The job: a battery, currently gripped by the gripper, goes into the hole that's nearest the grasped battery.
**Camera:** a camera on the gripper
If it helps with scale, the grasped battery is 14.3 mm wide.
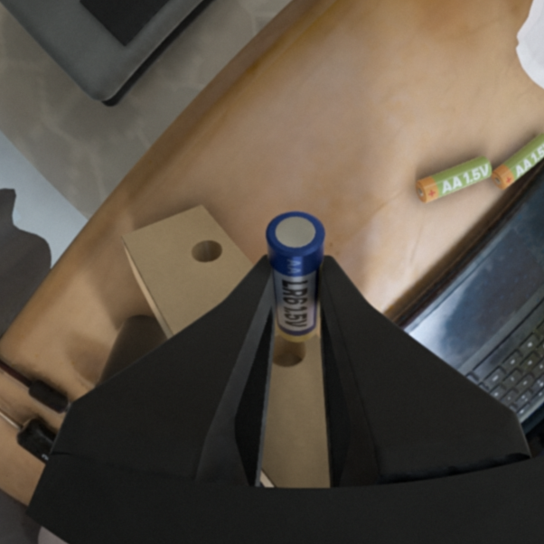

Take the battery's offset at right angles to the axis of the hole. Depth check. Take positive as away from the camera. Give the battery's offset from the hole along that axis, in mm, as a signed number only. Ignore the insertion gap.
-2.1

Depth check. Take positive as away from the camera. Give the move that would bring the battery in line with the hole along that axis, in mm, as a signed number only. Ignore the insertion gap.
+2.1

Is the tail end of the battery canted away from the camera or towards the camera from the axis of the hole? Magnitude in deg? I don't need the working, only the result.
Towards, 8.9°

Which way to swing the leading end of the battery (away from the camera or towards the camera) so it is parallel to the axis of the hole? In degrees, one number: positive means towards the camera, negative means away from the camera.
8.9
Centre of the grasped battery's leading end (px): [297, 324]
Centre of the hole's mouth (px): [286, 349]
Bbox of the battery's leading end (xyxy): [275, 306, 318, 343]
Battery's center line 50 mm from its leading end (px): [295, 232]
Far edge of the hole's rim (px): [286, 333]
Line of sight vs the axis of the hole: 31.6°
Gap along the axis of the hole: 19.9 mm
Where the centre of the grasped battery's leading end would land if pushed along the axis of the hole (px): [297, 354]
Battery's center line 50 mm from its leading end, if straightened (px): [297, 210]
